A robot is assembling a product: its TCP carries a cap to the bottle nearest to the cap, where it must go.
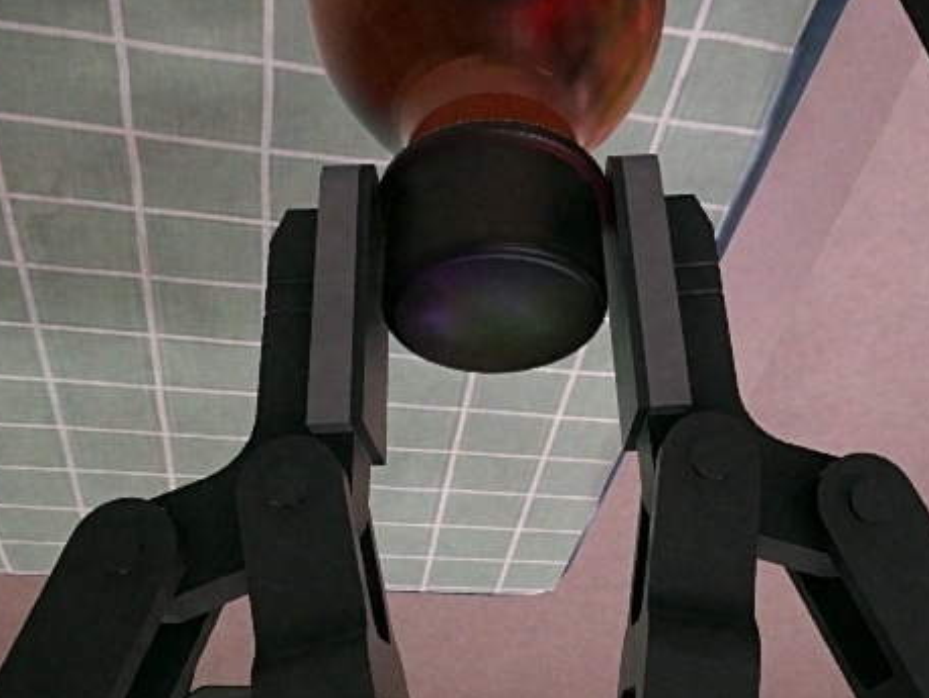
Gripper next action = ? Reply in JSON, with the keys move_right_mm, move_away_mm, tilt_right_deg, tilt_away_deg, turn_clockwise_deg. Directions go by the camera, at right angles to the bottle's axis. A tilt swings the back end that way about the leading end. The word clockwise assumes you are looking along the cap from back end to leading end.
{"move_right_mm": 0.0, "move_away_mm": -0.5, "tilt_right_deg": 1, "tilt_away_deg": -4, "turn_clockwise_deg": 0}

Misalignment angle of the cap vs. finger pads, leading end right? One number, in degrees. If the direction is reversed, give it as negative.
1
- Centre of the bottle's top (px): (493, 161)
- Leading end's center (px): (494, 201)
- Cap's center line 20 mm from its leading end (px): (495, 313)
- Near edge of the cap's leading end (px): (492, 117)
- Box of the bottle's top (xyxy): [405, 91, 580, 223]
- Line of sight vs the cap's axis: 48 deg
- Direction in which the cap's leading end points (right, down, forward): [-0.06, -0.78, 0.62]
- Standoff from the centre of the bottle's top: 8 mm
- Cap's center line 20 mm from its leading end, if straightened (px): (497, 305)
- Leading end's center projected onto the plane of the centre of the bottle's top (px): (493, 164)
